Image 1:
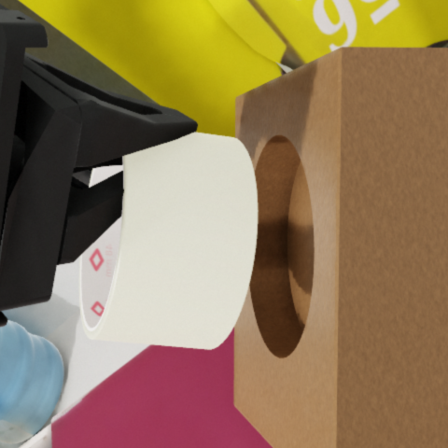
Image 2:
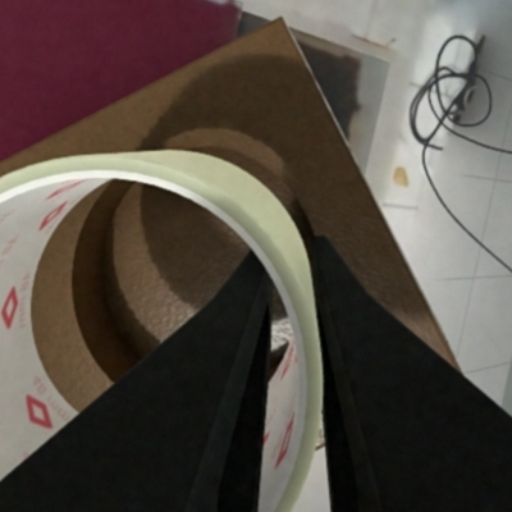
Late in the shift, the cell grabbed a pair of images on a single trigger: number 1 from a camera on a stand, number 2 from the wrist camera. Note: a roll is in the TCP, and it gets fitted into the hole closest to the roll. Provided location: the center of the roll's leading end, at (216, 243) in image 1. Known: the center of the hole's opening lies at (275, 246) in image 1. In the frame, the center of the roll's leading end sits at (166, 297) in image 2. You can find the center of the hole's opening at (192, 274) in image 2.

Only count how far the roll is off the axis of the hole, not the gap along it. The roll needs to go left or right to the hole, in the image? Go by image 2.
Left
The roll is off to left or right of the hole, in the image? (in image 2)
Right
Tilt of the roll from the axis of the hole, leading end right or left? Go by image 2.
Left
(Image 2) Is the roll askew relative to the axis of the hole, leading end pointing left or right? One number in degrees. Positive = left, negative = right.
9
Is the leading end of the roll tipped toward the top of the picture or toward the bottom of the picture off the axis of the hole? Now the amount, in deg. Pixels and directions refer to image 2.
Up, 2°
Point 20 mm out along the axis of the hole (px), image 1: (227, 247)
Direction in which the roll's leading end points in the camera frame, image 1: [0.98, 0.11, 0.18]
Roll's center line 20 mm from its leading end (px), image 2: (142, 326)
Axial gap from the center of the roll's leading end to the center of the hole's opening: 24.6 mm
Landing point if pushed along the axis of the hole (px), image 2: (197, 275)
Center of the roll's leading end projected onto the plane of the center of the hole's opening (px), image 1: (276, 242)
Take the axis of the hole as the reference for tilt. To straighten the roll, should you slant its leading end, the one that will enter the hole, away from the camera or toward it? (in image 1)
toward
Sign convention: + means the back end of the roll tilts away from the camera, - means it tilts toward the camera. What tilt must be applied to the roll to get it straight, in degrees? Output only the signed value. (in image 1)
+6
